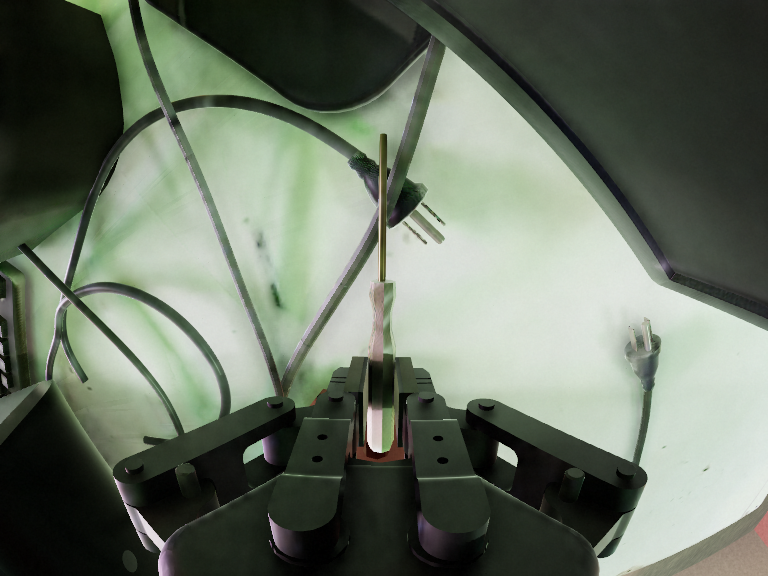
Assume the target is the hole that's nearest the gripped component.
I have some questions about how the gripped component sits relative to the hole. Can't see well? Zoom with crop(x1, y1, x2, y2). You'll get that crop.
crop(290, 370, 450, 530)
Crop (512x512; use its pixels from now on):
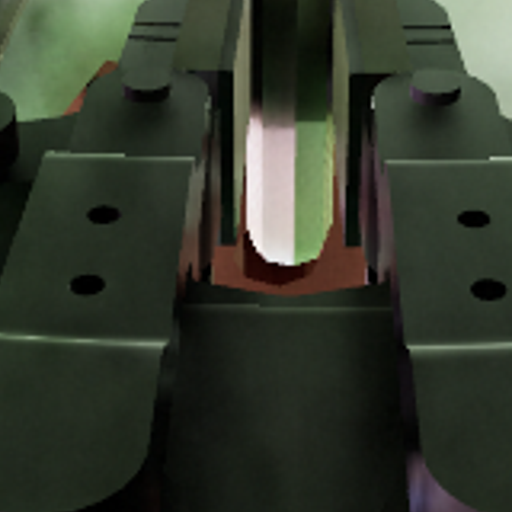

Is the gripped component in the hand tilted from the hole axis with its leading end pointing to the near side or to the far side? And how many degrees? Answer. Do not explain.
near side, 8°

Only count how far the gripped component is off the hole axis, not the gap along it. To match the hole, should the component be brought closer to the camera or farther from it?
Farther

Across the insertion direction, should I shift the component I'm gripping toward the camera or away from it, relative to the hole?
I should shift it away from the camera.

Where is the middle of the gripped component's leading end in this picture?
(289,244)

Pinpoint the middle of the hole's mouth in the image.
(276,254)

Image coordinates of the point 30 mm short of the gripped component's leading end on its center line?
(290,57)

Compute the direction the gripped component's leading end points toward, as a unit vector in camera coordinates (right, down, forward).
[-0.01, 0.98, 0.17]

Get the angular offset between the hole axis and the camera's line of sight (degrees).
48°

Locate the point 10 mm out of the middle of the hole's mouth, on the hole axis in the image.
(275,205)

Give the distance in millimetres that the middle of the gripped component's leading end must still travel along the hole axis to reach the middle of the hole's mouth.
8.3 mm

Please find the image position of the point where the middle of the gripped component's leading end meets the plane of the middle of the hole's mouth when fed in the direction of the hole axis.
(289,285)

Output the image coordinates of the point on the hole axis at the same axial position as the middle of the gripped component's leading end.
(275,213)
